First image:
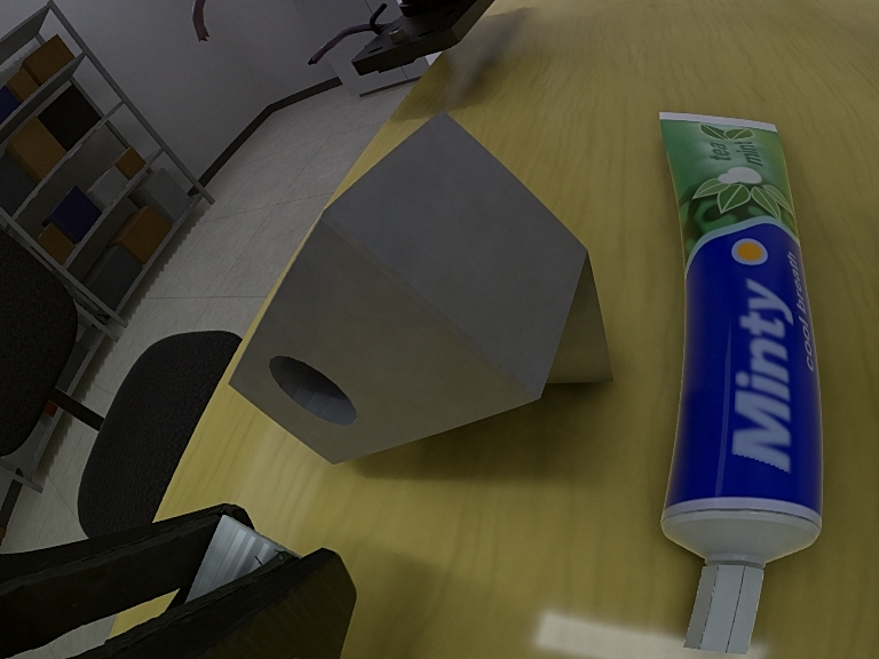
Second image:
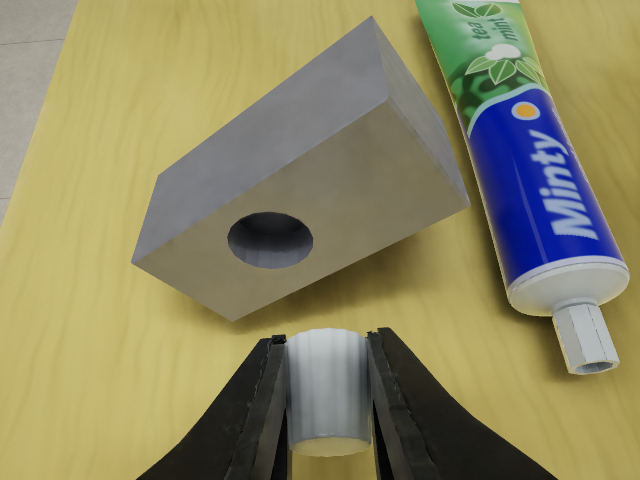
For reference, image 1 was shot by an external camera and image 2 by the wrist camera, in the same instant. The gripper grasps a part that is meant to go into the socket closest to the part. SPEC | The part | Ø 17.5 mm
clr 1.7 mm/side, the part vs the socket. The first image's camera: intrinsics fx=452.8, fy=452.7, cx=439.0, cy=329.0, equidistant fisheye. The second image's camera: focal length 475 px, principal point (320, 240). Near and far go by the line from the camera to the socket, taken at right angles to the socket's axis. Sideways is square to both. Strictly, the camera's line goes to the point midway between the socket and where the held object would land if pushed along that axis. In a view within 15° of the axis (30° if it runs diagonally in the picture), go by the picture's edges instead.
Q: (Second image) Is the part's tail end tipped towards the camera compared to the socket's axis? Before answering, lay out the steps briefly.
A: Leading end at (325, 345)
10 mm back along its center line: (327, 395)
If it were straight, that would be at (327, 393)
The difference has a component of 2.1 px away from the camera
At about 2.31 px/mm, that's 2.1 / 2.31 = 0.9 mm
Its tail end leans asin(0.9 / 10) = 5° that way, so its leading end points towards the camera
=> No
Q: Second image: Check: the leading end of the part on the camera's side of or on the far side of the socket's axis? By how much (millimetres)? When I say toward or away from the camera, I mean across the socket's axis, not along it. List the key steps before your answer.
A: The second image: leading end at (325, 345), socket at (270, 242)
The first image: leading end at (272, 540), socket at (311, 392)
Let g be the gap along the axis, d the offset away from the second image's camera, and s the offset to the right in the second image
s ≈ 12.4 mm
In the second image it looks 20.0 mm out along the axis: 0.75 g + 0.66 d - 0.05 s = 20.0
In the first image it looks 7.9 mm across the axis (right is positive): 0.69 d + 0.72 s = 7.9
Solving: g = 28.8 mm, d = -1.5 mm
=> 1.5 mm to the camera's side
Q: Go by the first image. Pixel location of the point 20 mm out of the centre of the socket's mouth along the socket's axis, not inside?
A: (254, 475)
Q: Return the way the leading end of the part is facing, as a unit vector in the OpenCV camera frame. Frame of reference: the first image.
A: [0.37, -0.75, 0.55]
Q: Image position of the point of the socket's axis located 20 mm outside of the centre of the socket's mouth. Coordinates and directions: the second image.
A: (266, 311)
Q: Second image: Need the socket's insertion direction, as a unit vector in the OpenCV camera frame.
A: [-0.02, -0.74, 0.67]
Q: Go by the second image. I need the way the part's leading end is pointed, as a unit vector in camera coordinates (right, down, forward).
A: [-0.03, -0.80, 0.60]
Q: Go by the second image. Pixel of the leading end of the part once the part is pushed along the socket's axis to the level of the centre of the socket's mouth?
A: (322, 238)
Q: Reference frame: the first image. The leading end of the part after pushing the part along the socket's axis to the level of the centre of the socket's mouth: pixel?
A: (359, 402)
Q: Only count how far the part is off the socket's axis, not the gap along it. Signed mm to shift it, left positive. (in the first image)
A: 8.4 mm
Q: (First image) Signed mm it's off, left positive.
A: -8.4 mm
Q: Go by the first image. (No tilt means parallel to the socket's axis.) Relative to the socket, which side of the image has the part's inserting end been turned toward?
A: Left
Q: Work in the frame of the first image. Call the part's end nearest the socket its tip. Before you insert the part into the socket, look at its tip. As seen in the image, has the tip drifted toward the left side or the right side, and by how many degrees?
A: The left side, 4 degrees
